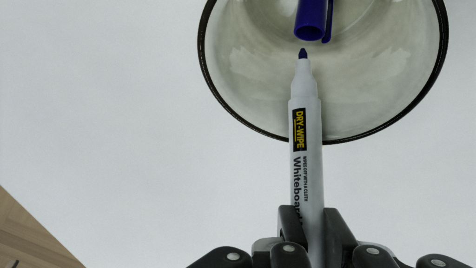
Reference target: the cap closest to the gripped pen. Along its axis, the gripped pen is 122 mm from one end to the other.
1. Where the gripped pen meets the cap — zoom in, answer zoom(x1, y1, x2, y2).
zoom(250, 10, 350, 110)
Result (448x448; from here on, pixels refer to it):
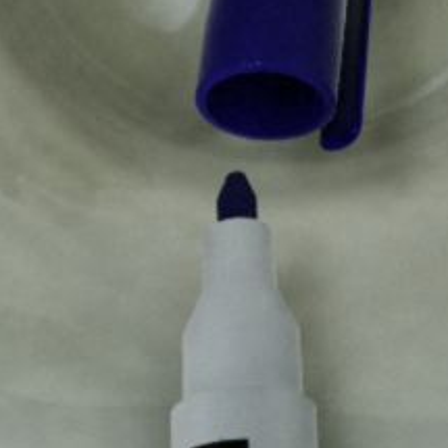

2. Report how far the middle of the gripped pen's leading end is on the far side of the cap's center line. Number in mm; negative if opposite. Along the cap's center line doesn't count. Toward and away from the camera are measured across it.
0.4
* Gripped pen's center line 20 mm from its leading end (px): [240, 338]

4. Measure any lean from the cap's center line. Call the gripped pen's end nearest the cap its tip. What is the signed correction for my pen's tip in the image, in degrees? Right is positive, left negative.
8°

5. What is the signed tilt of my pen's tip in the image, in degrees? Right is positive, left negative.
-8°
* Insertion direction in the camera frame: [0.15, -0.95, 0.27]
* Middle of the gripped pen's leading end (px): [235, 171]
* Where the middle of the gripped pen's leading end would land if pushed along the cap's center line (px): [244, 105]
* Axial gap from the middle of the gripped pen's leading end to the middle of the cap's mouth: 8.4 mm
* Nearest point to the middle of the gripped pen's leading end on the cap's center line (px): [256, 171]
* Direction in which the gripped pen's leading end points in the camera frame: [0.02, -0.96, 0.28]
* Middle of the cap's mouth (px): [264, 104]
